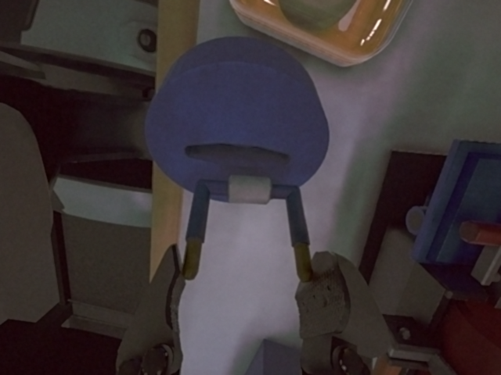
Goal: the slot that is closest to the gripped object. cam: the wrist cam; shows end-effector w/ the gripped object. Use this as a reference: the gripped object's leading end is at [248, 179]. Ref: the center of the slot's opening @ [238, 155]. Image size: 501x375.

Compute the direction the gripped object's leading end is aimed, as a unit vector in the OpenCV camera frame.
[-0.01, -0.79, 0.61]

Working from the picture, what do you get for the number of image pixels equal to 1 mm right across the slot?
1.5

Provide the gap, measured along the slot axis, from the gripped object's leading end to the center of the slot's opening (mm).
10.5 mm

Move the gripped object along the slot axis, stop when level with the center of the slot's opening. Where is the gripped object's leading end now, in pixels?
[249, 168]

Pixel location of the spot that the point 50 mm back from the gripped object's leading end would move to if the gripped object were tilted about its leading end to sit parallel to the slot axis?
[248, 248]

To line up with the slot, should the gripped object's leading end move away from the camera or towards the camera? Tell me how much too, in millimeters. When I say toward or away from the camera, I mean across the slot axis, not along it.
towards, 11.8 mm

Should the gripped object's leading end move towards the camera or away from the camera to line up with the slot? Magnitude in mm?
towards, 11.8 mm

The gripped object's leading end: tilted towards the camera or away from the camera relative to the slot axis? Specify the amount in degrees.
0°
